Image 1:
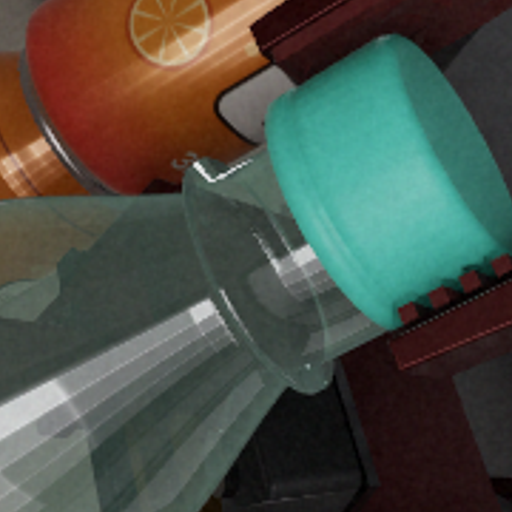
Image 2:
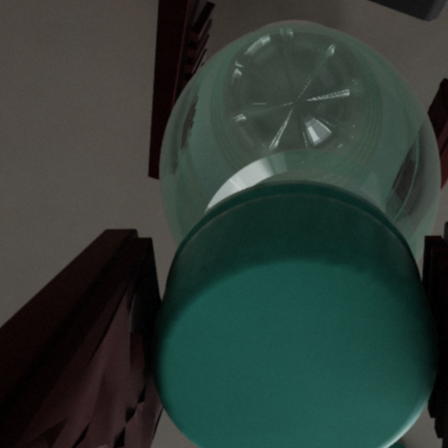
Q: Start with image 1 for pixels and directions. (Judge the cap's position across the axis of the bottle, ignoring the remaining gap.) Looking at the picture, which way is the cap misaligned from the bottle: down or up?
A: Up
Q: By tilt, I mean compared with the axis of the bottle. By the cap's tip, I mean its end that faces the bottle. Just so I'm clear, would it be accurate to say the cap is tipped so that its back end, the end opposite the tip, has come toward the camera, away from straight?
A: Yes
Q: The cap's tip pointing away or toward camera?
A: away
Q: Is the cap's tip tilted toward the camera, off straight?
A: No.
